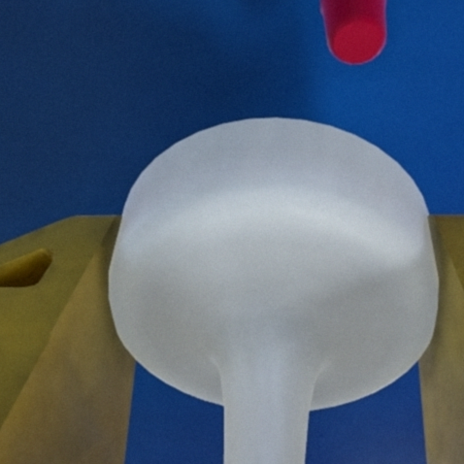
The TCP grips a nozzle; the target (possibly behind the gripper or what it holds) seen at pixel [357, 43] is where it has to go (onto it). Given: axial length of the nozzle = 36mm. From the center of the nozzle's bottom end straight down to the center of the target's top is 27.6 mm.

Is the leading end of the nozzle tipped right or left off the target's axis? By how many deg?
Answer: Right, 1 degree
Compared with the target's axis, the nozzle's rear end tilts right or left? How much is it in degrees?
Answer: Left, 1 degree
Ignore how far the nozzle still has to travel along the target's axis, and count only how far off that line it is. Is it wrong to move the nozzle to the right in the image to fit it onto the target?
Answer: No
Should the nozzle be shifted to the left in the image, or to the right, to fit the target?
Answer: It should be shifted to the right.
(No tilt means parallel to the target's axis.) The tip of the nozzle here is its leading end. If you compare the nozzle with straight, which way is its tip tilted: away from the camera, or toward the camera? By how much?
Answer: Away from the camera, 2 degrees
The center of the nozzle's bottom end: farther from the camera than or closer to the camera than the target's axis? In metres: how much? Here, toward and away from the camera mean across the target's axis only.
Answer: Farther, 0.0059 m
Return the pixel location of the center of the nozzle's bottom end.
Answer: x=273, y=243
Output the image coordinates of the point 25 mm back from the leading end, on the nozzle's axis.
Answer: x=264, y=452
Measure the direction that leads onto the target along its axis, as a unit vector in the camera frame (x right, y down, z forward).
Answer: [0.06, -0.74, 0.67]
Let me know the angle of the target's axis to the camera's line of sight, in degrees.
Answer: 32 degrees
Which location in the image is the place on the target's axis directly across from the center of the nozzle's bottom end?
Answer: x=373, y=197
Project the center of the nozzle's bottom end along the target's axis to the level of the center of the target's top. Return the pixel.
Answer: x=277, y=89
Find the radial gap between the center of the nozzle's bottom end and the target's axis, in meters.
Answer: 0.0118 m
